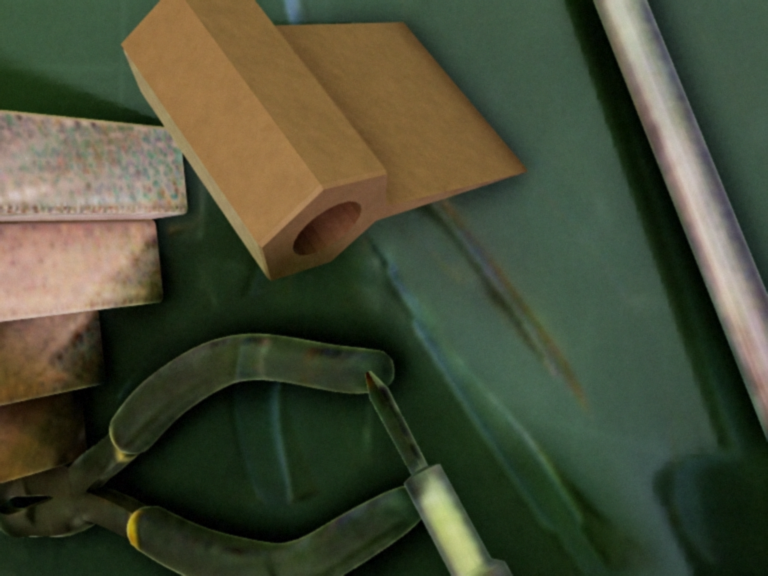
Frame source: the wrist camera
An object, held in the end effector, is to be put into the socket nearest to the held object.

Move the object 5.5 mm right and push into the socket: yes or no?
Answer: No. Swing the object's back end 7 degrees right, pivoting on its leading end. Then make that move, and slide it straight in.

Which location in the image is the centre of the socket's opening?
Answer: (327, 228)

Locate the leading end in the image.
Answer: (367, 372)

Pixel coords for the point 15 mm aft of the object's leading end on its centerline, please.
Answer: (436, 500)

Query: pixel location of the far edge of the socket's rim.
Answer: (335, 241)

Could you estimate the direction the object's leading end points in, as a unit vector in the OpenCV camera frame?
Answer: [-0.46, -0.83, 0.30]

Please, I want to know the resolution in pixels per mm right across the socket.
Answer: 8.9

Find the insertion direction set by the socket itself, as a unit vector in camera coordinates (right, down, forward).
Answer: [-0.56, -0.77, 0.30]

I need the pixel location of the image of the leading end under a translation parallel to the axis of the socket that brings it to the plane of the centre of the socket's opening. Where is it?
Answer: (288, 258)

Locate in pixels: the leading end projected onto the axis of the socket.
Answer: (409, 341)
